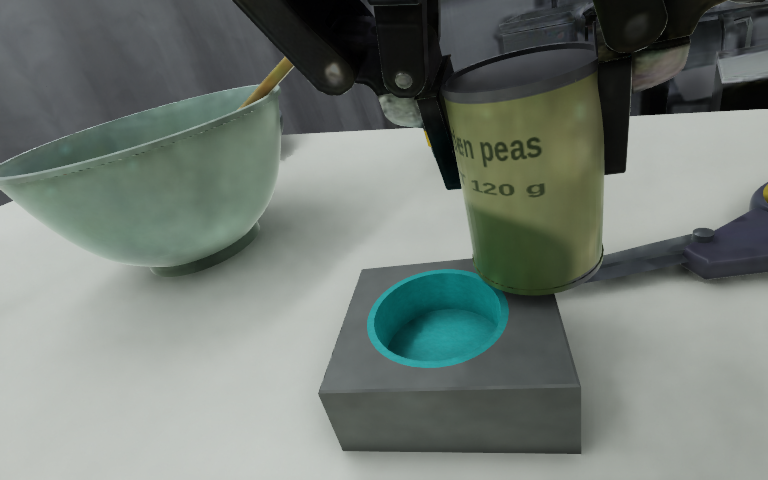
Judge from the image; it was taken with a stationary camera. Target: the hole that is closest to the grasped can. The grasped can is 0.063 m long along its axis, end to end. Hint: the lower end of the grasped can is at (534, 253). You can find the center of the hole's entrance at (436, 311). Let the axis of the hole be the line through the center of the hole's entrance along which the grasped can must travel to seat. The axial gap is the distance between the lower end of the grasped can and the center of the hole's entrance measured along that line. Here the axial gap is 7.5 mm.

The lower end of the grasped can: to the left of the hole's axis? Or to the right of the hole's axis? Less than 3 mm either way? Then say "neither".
right

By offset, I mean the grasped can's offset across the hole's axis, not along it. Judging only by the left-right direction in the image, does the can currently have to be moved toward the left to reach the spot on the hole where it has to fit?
Yes

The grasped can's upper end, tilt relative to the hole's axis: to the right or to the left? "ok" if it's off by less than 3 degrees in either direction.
ok

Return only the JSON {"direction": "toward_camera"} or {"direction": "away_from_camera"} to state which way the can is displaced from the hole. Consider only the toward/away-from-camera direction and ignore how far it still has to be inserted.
{"direction": "away_from_camera"}

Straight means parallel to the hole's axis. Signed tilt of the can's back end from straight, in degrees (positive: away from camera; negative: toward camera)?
-2.0°

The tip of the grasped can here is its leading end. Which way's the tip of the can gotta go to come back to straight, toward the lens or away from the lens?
Toward
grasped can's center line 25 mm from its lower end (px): (527, 189)
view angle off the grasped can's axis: 54.5 degrees
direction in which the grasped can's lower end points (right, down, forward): [0.26, 0.83, 0.50]
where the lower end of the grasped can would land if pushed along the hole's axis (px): (535, 271)
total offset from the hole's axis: 38.7 mm
